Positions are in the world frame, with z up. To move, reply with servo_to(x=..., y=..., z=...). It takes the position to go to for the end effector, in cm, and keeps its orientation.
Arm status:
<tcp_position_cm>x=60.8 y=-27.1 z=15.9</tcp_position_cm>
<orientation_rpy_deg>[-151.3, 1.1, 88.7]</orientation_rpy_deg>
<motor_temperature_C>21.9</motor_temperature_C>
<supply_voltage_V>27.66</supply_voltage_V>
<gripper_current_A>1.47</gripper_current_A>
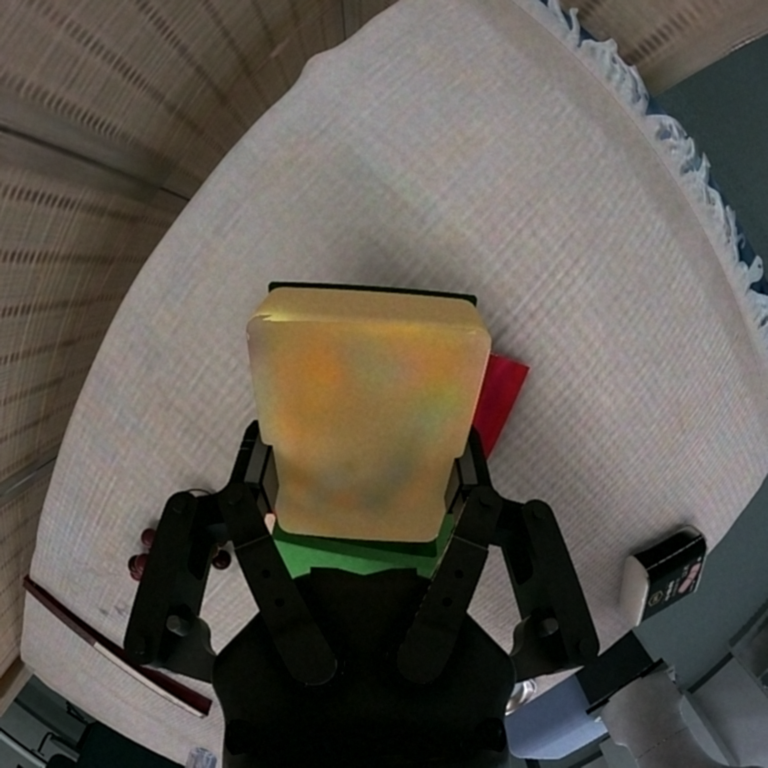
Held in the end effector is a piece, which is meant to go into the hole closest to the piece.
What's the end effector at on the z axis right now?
15.9 cm
